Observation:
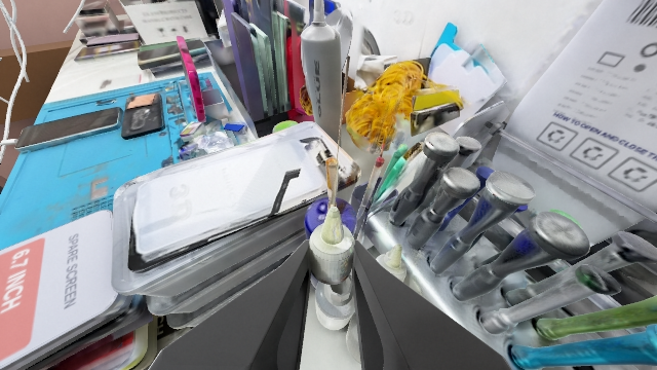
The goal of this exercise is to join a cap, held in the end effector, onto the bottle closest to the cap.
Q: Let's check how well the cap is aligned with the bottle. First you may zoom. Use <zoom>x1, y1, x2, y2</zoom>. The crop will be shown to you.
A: <zoom>240, 210, 400, 370</zoom>
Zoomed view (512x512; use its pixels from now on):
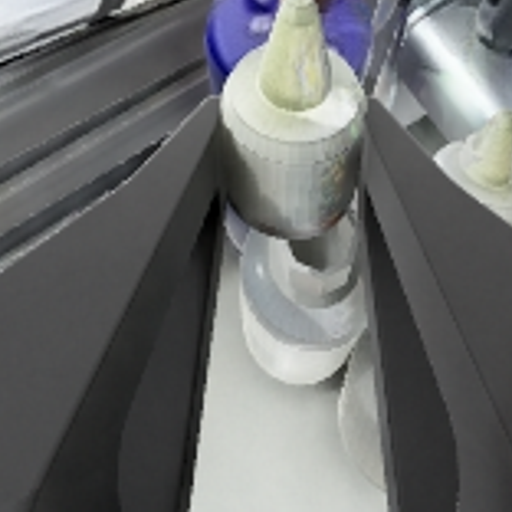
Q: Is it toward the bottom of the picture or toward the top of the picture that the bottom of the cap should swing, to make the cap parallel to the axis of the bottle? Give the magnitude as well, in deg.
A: up, 19 degrees
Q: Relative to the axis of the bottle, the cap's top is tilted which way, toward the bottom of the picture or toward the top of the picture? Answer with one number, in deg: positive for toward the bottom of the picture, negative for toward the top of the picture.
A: -19
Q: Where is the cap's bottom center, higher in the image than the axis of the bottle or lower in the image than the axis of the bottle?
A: lower
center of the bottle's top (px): (318, 232)
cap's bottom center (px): (288, 178)
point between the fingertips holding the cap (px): (292, 125)
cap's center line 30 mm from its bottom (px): (292, 44)
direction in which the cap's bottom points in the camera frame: [-0.01, 0.85, 0.53]
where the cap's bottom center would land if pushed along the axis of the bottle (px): (287, 240)
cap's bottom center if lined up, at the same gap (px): (328, 169)
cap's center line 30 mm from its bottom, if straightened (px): (290, 102)
